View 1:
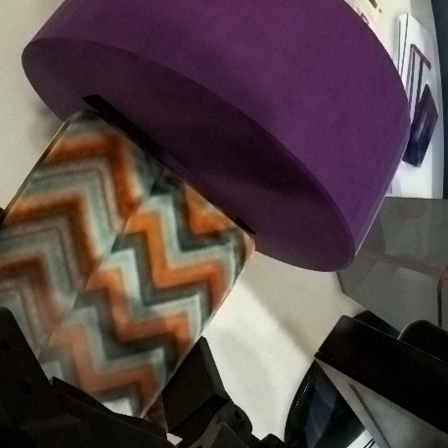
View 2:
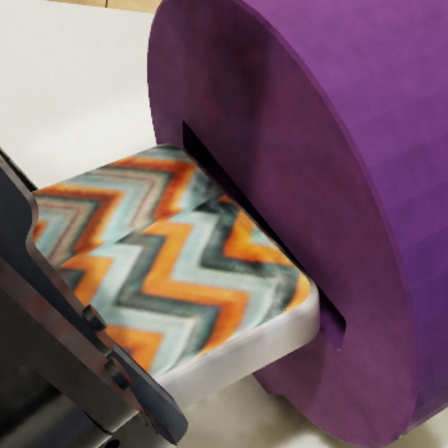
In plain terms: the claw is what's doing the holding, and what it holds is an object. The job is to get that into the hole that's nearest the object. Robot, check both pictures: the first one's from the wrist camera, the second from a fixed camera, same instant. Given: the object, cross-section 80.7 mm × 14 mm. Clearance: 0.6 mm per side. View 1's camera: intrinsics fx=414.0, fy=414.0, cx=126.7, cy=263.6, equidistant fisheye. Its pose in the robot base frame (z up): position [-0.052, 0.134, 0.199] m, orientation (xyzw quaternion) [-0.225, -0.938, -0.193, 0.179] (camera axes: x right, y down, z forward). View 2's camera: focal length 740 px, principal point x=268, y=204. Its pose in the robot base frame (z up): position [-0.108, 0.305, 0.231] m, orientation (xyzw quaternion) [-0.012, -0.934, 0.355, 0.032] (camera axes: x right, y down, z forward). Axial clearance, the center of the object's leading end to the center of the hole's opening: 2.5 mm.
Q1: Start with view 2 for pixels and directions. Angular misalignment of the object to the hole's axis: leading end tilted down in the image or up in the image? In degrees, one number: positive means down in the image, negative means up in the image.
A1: 0

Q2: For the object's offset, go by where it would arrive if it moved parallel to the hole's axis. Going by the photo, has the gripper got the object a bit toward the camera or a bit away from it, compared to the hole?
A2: A bit toward the camera, 1 mm.

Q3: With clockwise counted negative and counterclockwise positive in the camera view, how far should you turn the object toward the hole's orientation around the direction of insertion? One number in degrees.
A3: -11°

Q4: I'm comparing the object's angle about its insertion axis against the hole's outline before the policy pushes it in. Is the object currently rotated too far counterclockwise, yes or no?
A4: Yes.

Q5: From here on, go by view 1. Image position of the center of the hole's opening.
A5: x=178, y=170

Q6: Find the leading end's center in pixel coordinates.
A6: x=174, y=175

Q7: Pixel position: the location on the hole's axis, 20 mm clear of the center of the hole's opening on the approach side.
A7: x=147, y=218

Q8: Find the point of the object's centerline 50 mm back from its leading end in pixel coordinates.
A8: x=92, y=297

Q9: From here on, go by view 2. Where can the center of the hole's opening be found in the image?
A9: x=254, y=226

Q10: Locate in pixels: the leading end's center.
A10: x=244, y=224

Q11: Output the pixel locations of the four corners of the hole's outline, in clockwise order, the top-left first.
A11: x=181, y=117, x=347, y=321, x=339, y=355, x=183, y=154

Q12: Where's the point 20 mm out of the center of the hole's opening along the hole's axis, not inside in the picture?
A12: x=189, y=256

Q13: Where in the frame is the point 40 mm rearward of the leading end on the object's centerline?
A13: x=106, y=285

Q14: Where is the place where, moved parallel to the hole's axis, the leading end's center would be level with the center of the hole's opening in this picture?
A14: x=252, y=220

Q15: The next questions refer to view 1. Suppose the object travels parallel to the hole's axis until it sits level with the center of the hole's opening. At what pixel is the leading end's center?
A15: x=178, y=169
